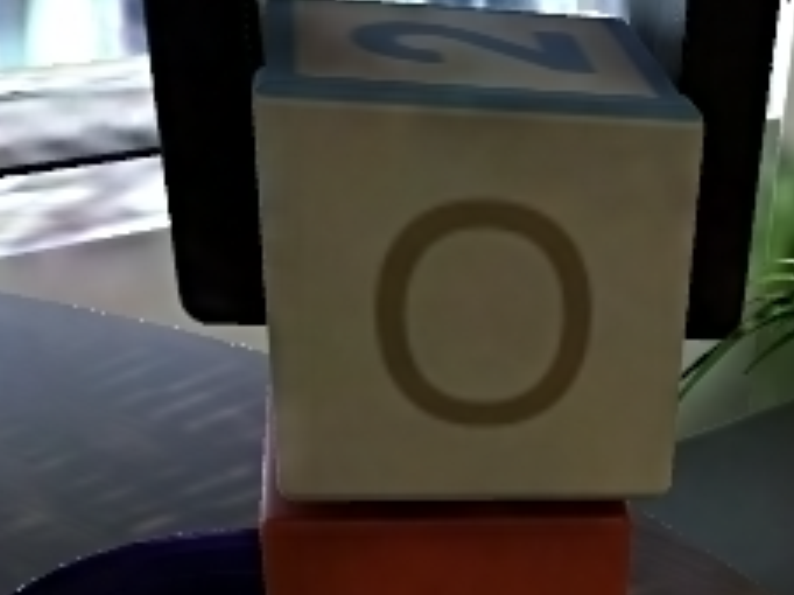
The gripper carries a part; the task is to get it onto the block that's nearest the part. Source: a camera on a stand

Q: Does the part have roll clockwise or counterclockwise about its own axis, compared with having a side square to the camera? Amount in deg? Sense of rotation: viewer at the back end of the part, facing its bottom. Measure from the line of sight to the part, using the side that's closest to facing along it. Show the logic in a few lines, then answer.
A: Across its bottom, its midline runs from x=278, y=422 to x=638, y=425
Square to the camera, that would run from x=279, y=415 to x=640, y=432
So it's rolled about 5° counterclockwise
=> counterclockwise, 5°
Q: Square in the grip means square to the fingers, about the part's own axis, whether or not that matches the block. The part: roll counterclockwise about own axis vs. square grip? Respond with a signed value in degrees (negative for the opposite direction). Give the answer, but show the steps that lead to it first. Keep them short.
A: Across its bottom, its midline runs from x=278, y=422 to x=638, y=425
Square in the fingers, that would run from x=278, y=421 to x=638, y=426
So it's rolled about 1° counterclockwise
=> 1
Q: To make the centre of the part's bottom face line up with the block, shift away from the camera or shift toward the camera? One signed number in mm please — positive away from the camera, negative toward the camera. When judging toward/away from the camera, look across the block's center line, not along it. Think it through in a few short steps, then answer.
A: Bottom at x=463, y=423, block at x=440, y=440
Gap along the axis ≈ 2.0 mm
Pushed straight on, it lands at x=463, y=445
Its miss has a component of 4.7 px toward the camera
Scale that way ≈ 4.95 px/mm
Offset = 4.7 / 4.95 = 0.9 mm
=> 0.9
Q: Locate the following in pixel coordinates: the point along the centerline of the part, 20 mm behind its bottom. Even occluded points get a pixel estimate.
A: x=466, y=187
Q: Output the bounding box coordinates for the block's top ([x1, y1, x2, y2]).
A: [257, 371, 637, 523]
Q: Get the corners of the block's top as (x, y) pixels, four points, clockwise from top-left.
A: x=266, y=371, x=586, y=374, x=637, y=518, x=257, y=523
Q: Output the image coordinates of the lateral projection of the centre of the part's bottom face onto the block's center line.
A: x=440, y=418
